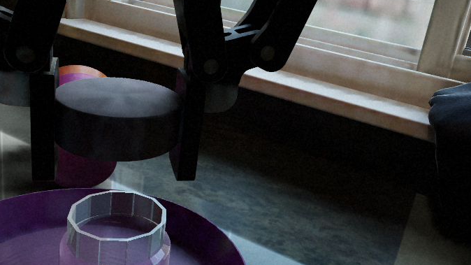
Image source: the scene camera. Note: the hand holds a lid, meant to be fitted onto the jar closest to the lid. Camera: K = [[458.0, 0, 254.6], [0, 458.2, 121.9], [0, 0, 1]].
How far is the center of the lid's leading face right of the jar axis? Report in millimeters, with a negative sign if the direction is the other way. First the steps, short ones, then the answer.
Lower end at (118, 134), jar at (118, 213)
Gap along the axis ≈ 33.9 mm
Pushed straight on, it lands at (112, 217)
Its miss has a component of 5.8 px left
Scale that way ≈ 2.71 px/mm
Offset = 5.8 / 2.71 = 2.1 mm
Answer: -2.1

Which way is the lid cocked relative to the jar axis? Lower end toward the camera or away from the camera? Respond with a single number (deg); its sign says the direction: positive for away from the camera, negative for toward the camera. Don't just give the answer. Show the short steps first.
If it were straight, the lid would be seen about 68° from end-on
It's seen about 66° from end-on
Its top leans 68 - 66 = 2° toward the camera, so its lower end points away from the camera
Answer: 2

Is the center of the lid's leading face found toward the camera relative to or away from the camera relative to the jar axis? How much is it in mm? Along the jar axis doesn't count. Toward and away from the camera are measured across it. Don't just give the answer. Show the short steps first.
Lower end at (118, 134), jar at (118, 213)
Gap along the axis ≈ 33.9 mm
Pushed straight on, it lands at (112, 217)
Its miss has a component of 3.7 px toward the camera
Scale that way ≈ 1.4 px/mm
Offset = 3.7 / 1.4 = 2.6 mm
Answer: Toward, 2.6 mm

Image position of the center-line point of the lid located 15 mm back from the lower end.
(119, 95)

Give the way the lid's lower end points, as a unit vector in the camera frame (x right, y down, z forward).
[-0.15, 0.92, 0.35]
